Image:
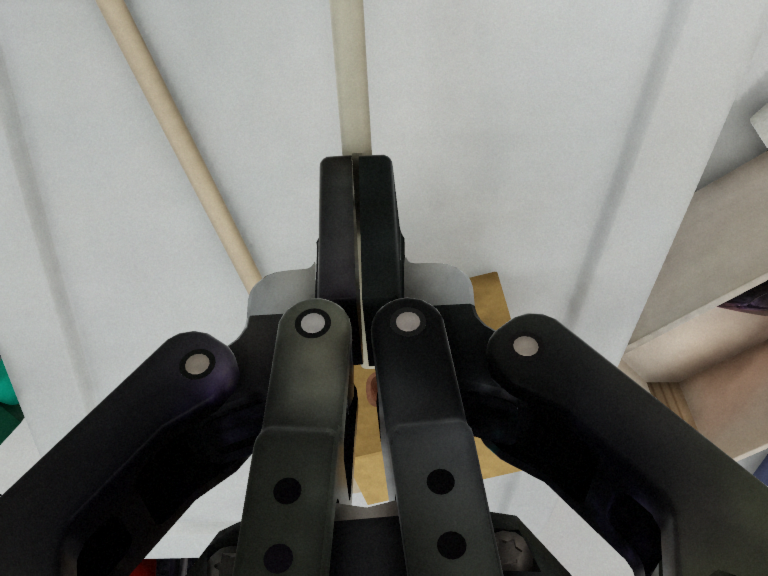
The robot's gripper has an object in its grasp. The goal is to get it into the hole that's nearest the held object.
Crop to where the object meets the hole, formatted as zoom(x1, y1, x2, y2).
zoom(310, 320, 470, 480)
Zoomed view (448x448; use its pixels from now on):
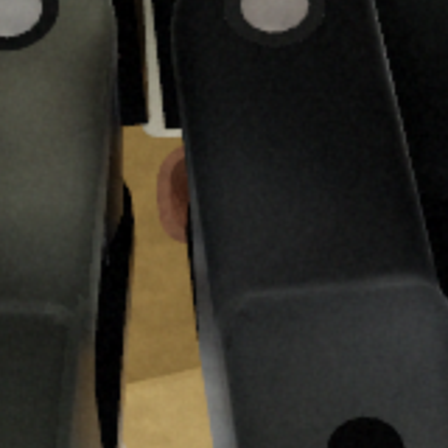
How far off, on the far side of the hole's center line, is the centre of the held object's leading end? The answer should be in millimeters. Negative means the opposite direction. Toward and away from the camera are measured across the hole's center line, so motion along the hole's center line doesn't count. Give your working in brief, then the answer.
Leading end at (173, 112), hole at (220, 187)
Gap along the axis ≈ 22.3 mm
Pushed straight in, it lands at (227, 249)
Its miss has a component of 61.0 px to the near side
Scale that way ≈ 8.06 px/mm
Offset = 61.0 / 8.06 = 7.6 mm
So: -7.6
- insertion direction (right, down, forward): [0.23, 0.66, 0.71]
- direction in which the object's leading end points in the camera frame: [0.03, 0.70, 0.72]
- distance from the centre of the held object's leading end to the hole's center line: 7.7 mm
